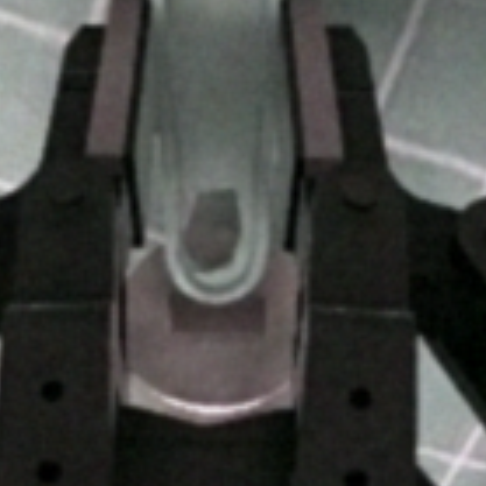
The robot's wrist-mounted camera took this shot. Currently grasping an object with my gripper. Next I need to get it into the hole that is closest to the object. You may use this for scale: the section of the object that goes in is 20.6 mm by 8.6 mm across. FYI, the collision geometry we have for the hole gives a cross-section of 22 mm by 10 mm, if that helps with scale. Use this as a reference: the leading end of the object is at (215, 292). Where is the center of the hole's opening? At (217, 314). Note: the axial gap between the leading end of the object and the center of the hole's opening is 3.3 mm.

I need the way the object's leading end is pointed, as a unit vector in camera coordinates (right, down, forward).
[0.07, 0.85, 0.52]

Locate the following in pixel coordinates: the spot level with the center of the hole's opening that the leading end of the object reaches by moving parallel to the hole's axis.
(215, 300)

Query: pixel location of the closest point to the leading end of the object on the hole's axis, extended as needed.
(216, 306)

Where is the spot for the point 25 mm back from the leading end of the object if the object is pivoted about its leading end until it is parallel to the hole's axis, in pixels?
(213, 226)

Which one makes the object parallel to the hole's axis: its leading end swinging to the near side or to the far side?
Far side

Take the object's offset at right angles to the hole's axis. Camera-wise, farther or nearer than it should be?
Farther

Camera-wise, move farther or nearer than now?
Nearer
